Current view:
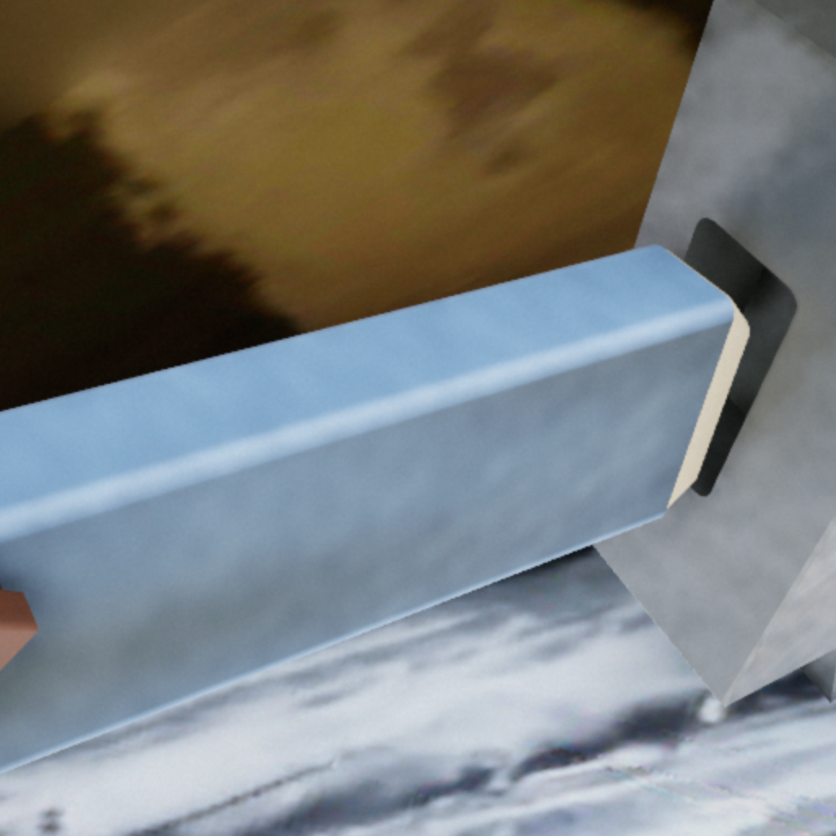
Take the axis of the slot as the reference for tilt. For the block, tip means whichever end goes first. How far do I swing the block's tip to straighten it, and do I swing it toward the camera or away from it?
3.7°, toward the camera
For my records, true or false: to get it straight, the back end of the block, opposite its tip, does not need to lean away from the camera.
False
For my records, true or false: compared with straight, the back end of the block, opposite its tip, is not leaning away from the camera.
True
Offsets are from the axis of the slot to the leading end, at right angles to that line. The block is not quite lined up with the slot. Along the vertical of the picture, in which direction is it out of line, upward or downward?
Downward
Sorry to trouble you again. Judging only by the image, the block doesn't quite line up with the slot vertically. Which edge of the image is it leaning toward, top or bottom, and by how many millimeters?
Bottom, 0.6 mm
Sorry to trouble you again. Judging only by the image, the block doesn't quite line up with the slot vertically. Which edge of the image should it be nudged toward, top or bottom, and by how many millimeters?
Top, 0.6 mm
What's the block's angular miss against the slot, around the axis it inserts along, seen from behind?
6.6 degrees counterclockwise
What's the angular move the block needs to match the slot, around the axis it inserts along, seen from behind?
6.6 degrees clockwise
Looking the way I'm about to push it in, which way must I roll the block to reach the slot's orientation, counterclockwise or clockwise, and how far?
Clockwise, 6.6°.
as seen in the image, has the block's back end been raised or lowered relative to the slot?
it's been raised.
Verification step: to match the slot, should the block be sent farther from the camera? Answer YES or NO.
NO
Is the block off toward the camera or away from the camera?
away from the camera
